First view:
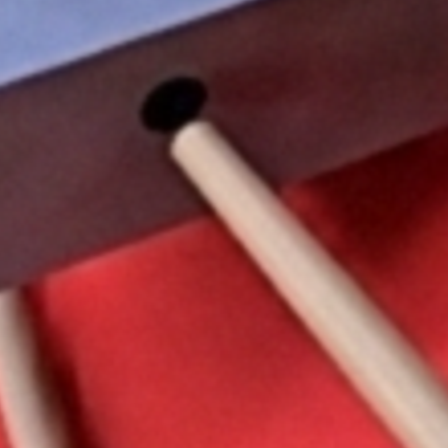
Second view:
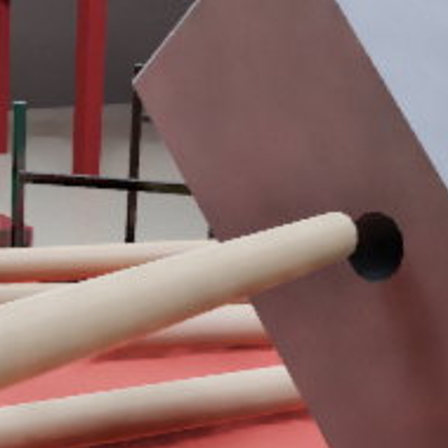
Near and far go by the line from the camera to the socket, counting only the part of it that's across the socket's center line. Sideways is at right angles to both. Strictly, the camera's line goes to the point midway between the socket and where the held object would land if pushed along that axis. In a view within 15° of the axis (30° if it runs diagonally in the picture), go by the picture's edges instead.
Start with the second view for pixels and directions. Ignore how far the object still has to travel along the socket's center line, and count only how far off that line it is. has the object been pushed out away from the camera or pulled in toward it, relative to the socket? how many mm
pulled in toward the camera, 1 mm

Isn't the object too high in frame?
Yes

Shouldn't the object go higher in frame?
No

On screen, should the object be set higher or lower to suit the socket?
lower

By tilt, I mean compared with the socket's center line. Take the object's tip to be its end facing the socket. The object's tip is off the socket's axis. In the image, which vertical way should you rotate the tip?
Down

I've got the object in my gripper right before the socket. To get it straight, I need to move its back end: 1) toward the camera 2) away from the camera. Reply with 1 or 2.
2

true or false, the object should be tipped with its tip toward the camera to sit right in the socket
true

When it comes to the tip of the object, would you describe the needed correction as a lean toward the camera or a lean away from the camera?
Toward
